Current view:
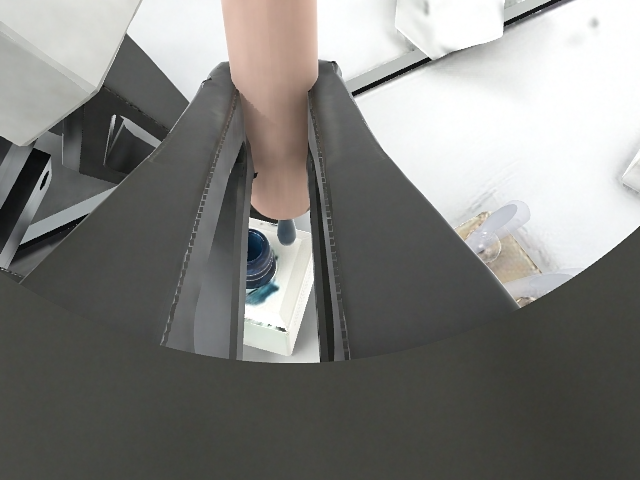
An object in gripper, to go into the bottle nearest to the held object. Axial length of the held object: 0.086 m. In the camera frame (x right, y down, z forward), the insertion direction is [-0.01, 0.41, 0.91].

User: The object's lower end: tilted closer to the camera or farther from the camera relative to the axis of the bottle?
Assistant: closer
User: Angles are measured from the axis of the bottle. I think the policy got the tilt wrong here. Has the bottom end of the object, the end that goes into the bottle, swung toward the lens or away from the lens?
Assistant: toward
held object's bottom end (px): (287, 240)
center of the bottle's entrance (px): (247, 247)
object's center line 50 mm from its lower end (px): (278, 117)
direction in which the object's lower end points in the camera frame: [-0.01, 0.44, 0.90]
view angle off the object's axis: 26 degrees
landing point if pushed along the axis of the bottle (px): (287, 246)
